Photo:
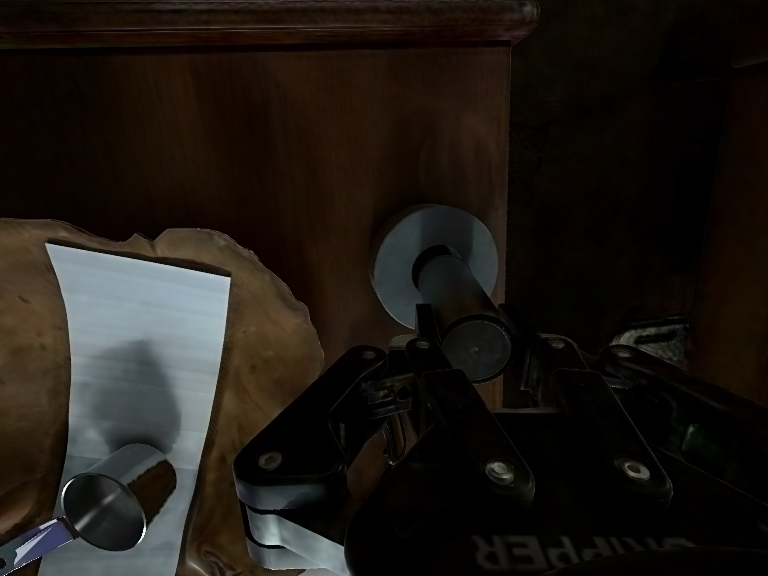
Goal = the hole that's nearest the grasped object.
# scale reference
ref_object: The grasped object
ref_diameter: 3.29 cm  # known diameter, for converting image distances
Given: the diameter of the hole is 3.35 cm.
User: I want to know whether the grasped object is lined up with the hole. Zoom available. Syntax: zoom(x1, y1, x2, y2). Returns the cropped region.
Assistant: zoom(400, 180, 600, 380)
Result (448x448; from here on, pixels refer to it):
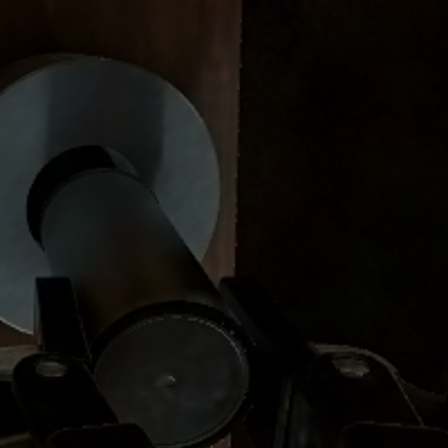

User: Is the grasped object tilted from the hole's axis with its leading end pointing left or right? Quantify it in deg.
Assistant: Right, 10 degrees

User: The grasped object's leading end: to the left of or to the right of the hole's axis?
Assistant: Right

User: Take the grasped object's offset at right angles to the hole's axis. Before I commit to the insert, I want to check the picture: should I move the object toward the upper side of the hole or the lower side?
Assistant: Move it toward the upper side in the picture.

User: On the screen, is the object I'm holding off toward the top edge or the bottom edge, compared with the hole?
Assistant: bottom

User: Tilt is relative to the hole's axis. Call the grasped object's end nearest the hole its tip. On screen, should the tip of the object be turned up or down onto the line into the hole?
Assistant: down

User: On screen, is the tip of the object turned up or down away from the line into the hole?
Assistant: up

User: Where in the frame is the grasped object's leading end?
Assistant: (100, 226)

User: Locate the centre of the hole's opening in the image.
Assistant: (85, 206)

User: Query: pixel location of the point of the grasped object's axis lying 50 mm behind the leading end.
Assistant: (136, 308)

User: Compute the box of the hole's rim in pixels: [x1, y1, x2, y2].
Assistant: [26, 145, 143, 264]

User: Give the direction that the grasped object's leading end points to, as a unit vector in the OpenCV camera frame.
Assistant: [0.00, -0.37, 0.93]

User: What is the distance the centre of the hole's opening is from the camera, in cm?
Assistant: 22.5 cm

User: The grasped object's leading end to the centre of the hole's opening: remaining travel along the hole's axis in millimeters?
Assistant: 5.8 mm

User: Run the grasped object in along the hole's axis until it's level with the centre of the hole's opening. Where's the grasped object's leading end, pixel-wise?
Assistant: (93, 221)

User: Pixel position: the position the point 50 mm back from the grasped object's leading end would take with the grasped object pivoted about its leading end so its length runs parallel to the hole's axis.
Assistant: (179, 286)
